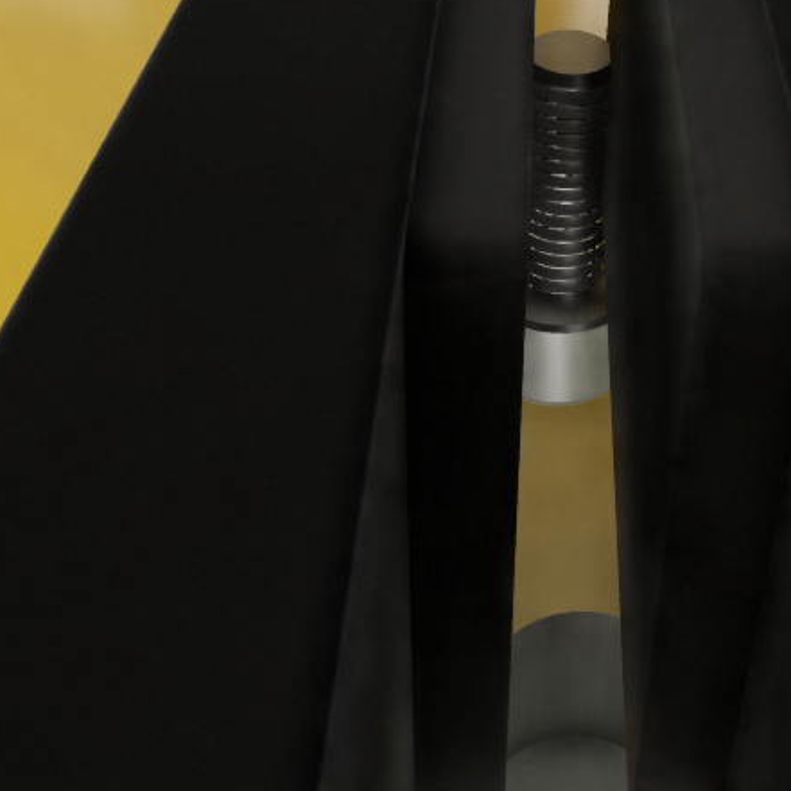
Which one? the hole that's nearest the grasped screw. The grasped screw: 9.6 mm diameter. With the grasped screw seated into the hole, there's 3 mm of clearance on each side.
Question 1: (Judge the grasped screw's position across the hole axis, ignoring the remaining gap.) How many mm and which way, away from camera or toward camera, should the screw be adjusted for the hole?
1 mm away from the camera.
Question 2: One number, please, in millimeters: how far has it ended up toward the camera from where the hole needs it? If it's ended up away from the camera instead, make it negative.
+1 mm
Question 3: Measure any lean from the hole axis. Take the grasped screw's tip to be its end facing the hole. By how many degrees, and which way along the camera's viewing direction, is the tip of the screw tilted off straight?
5° away from the camera
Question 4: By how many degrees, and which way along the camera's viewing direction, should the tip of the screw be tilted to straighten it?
5° toward the camera
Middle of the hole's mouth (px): (587, 710)
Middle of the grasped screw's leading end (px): (554, 349)
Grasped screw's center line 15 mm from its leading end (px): (565, 141)
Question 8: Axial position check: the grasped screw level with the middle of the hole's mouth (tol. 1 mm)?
No
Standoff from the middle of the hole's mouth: 30 mm
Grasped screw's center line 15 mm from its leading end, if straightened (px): (567, 129)
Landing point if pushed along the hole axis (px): (533, 718)
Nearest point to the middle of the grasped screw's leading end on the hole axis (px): (614, 344)
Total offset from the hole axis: 4 mm
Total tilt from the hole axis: 5°
